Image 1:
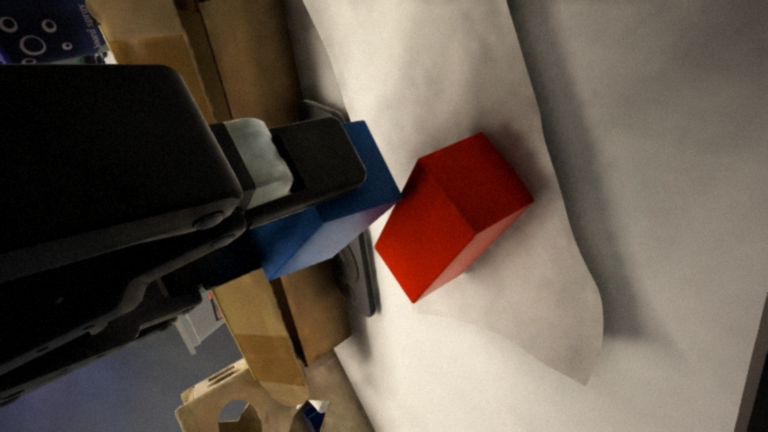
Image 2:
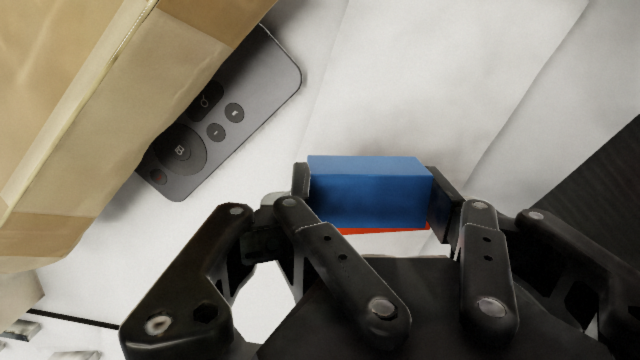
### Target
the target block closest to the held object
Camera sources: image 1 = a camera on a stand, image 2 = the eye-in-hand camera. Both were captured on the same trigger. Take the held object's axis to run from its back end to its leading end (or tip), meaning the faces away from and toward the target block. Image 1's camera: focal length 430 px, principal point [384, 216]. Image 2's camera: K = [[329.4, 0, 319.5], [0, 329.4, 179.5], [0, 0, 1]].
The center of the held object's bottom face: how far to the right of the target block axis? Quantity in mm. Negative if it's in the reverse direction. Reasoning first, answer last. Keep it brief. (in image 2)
Leading end at [360, 179], target block at [379, 214]
Gap along the axis ≈ 7.5 mm
Pushed straight on, it lands at [360, 173]
Its miss has a component of 18.7 px to the left
Scale that way ≈ 1.72 px/mm
Offset = 18.7 / 1.72 = 10.9 mm
=> -10.9
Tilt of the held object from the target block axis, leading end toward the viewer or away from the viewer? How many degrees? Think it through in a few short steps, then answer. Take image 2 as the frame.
If it were straight, the held object would be seen about 27° from end-on
It's seen about 24° from end-on
Its back end leans 27 - 24 = 3° toward the viewer, so its leading end points away from the viewer
=> away, 3 deg
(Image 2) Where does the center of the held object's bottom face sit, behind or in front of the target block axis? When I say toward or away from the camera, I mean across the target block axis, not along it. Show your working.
Image 2: leading end at [360, 179], target block at [379, 214]
Image 1: leading end at [346, 197], target block at [414, 241]
Let g be the gap along the axis, d the offset away from image 2's camera, and s the offset to the right in image 2
s ≈ -10.9 mm
In image 2 it looks -19.5 mm out along the axis: 0.54 g + 0.84 d + 0.04 s = -19.5
In image 1 it looks 13.7 mm out along the axis: 0.87 g - 0.07 d - 0.48 s = 13.7
Solving: g = 7.5 mm, d = -27.5 mm
=> in front
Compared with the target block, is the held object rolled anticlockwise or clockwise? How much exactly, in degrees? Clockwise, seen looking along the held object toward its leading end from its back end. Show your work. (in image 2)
Across its leading end, its midline runs from [306, 179] to [412, 180]
Matched to the target block, that would run from [307, 188] to [412, 170]
So it's rolled about 11° clockwise
=> clockwise, 11 deg
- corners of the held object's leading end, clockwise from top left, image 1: [365, 118], [404, 197], [332, 257], [305, 197]
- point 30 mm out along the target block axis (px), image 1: [338, 283]
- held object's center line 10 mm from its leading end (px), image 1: [323, 204]
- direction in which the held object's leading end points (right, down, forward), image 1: [0.77, -0.26, 0.58]
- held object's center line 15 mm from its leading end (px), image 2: [364, 190]
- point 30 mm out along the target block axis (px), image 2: [380, 245]
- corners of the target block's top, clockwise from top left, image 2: [327, 198], [429, 190], [431, 230], [334, 236]
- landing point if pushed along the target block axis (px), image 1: [363, 189]
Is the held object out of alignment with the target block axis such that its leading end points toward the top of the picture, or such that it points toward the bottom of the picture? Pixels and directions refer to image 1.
down
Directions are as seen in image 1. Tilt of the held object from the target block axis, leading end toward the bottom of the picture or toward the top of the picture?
down
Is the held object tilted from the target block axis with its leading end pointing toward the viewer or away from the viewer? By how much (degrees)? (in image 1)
away, 8 deg
